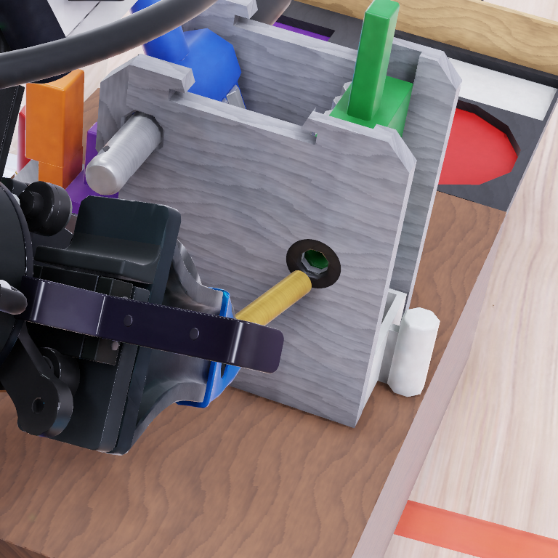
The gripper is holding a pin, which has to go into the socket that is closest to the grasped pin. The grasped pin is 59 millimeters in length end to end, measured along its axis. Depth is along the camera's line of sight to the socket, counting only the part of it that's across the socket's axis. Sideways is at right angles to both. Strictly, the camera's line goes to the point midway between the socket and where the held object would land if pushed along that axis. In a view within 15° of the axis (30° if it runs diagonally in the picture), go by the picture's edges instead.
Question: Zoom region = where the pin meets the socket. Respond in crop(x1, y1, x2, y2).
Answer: crop(240, 190, 390, 340)
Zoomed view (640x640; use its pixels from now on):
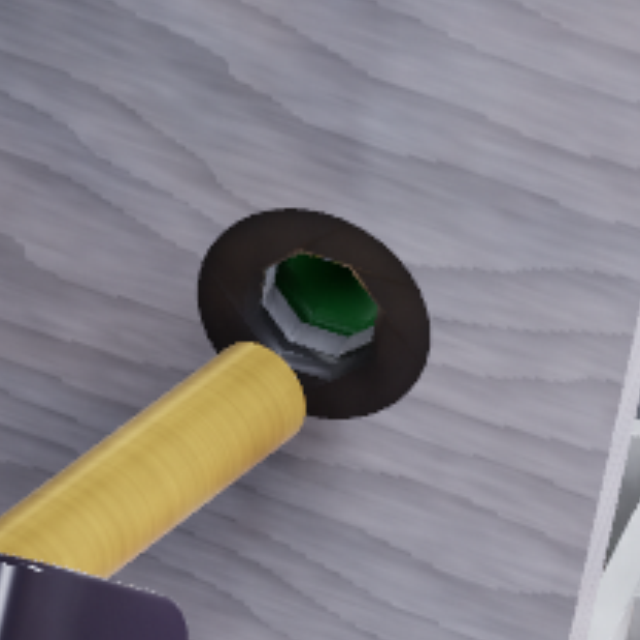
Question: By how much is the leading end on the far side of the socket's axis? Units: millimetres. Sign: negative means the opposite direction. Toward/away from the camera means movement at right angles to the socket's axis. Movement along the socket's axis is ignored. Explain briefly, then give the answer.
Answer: Leading end at (264, 388), socket at (315, 313)
Gap along the axis ≈ 5.6 mm
Pushed straight in, it lands at (291, 347)
Its miss has a component of 41.3 px away from the camera
Scale that way ≈ 10.72 px/mm
Offset = 41.3 / 10.72 = 3.9 mm
Answer: 3.9
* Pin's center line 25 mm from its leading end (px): (59, 543)
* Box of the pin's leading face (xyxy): [220, 338, 309, 438]
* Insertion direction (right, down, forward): [0.35, -0.53, 0.77]
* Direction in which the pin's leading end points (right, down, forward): [0.59, -0.43, 0.68]
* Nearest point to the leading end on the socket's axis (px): (288, 354)
